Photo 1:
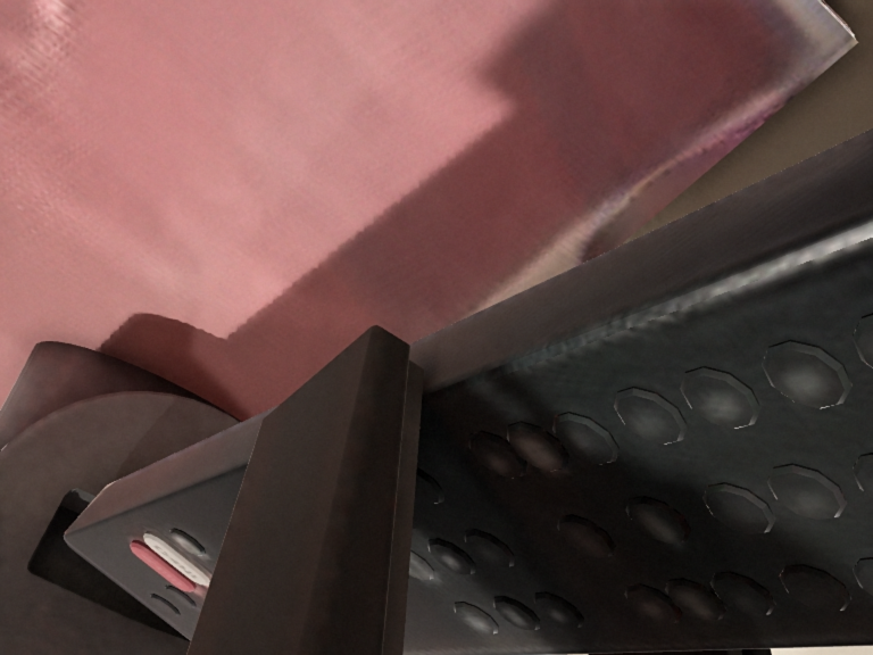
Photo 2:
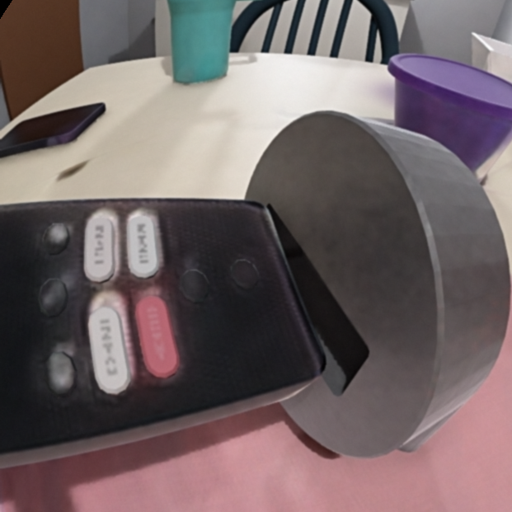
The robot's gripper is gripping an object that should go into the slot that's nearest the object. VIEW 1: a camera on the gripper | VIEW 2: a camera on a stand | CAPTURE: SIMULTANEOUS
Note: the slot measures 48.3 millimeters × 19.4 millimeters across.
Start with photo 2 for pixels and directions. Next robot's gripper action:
Tilt the object's back end 2.3 degrees down in the image, pivoting on its leading end. Roll it 13.2 degrees counterclockwise, as seen from its back end. Then push it straight in.

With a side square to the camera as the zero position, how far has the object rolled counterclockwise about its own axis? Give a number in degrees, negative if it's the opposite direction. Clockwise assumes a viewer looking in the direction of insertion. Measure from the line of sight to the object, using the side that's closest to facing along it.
29.4
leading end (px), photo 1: [162, 575]
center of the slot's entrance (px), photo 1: [154, 575]
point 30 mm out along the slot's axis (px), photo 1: [214, 555]
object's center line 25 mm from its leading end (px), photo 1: [214, 564]
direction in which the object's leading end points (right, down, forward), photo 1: [-0.60, 0.28, 0.75]
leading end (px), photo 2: [283, 292]
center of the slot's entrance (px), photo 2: [297, 292]
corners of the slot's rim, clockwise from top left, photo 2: [268, 197], [373, 349], [339, 402], [252, 257]
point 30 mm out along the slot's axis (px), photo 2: [166, 315]
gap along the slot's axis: 0.0035 m
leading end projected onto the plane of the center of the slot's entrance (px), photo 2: [296, 290]
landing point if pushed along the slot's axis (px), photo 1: [156, 577]
